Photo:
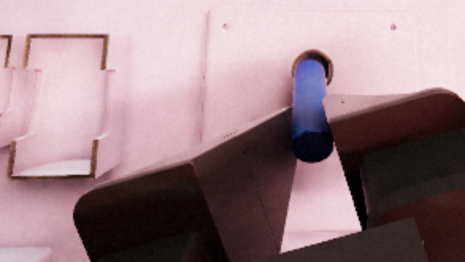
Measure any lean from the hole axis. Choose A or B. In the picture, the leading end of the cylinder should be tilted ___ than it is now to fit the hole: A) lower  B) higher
A
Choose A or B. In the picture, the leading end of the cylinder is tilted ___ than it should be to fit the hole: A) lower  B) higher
B
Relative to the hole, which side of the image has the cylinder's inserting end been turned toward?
Left
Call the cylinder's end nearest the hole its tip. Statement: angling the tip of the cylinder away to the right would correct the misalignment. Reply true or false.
true
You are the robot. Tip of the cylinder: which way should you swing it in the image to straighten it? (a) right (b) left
a
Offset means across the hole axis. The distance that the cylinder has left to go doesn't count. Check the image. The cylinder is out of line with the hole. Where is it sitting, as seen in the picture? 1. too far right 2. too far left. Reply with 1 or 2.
2
